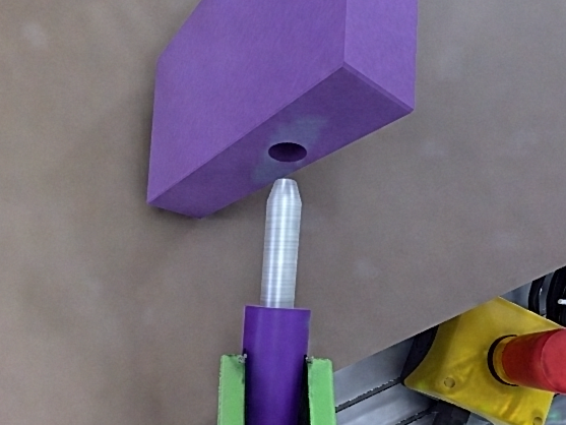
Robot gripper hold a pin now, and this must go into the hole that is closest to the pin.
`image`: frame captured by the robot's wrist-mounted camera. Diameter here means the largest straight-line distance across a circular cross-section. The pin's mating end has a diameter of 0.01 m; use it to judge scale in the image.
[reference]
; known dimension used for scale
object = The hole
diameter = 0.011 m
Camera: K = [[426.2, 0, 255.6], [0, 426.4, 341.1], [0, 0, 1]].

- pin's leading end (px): (285, 181)
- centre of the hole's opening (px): (287, 152)
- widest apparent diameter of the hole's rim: 39 px
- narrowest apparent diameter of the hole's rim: 20 px
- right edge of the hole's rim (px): (306, 153)
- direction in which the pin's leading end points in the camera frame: [0.07, -0.99, -0.11]
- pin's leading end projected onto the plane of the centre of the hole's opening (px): (287, 157)
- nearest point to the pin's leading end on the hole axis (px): (286, 177)

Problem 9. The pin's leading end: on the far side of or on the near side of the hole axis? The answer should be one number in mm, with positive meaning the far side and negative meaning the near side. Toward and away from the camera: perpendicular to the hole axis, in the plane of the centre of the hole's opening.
2

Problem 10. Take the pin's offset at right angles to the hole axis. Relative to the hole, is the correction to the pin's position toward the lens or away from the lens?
Toward the lens

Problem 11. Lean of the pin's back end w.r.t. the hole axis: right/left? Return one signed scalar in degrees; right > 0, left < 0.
-1

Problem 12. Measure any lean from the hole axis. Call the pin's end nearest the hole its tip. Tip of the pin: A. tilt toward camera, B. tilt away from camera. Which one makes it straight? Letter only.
B

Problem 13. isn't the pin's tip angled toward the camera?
yes
